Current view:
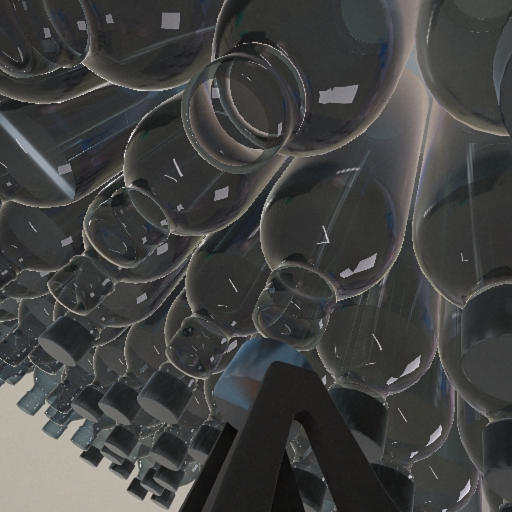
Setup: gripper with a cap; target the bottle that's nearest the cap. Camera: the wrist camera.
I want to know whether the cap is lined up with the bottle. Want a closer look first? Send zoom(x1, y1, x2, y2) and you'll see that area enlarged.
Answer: zoom(220, 250, 370, 400)
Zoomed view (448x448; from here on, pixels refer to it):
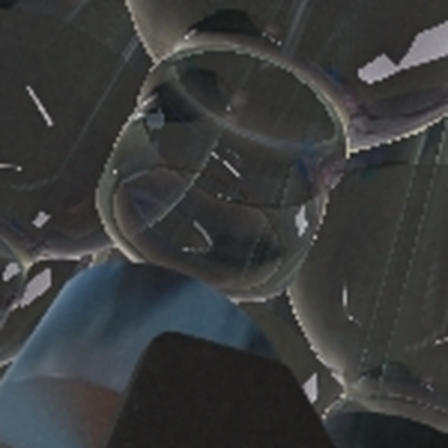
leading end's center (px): (166,362)
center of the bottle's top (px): (195,232)
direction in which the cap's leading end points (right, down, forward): [0.41, -0.47, 0.78]
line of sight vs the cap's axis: 51.4 degrees
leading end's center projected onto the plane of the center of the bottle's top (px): (200,280)
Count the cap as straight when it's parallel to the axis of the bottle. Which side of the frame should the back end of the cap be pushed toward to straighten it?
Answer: Right
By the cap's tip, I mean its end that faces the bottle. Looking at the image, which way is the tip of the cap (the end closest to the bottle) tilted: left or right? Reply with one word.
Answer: right
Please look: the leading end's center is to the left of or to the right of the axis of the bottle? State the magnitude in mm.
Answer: right, 2.8 mm
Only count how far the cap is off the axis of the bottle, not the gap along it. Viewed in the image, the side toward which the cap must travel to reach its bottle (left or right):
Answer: Left
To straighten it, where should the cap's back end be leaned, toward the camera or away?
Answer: It should be leaned away from the camera.
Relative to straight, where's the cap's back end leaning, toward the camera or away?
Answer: It's leaning toward the camera.
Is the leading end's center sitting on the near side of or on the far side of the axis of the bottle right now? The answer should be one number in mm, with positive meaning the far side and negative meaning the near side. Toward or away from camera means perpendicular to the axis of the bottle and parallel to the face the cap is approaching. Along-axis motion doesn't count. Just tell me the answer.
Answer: 8.4
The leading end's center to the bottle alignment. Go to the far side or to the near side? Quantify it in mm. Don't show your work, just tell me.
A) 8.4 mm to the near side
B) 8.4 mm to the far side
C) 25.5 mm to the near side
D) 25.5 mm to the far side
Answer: A
